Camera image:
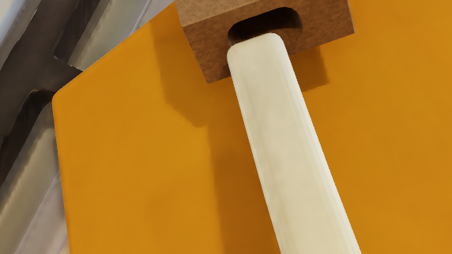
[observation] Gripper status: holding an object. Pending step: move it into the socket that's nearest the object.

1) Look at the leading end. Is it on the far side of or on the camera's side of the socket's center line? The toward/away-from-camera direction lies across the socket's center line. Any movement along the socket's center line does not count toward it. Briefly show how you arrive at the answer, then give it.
Leading end at (253, 46), socket at (265, 32)
Gap along the axis ≈ 5.5 mm
Pushed straight in, it lands at (248, 32)
Its miss has a component of 6.1 px towards the camera
Scale that way ≈ 2.82 px/mm
Offset = 6.1 / 2.82 = 2.2 mm
Answer: Camera's side

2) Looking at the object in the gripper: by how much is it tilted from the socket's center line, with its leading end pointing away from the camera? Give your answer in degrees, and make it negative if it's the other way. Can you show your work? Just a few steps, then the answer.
Leading end at (253, 46)
50 mm back along its center line: (294, 170)
If it were straight, that would be at (304, 195)
The difference has a component of 23.3 px towards the camera
At about 2.67 px/mm, that's 23.3 / 2.67 = 8.7 mm
Its rear end leans asin(8.7 / 50) = 10° that way, so its leading end points away from the camera
Answer: 10

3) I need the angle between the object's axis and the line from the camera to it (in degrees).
34

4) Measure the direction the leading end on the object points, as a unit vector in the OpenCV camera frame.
[-0.23, -0.68, 0.69]

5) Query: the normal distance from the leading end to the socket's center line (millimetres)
4.6
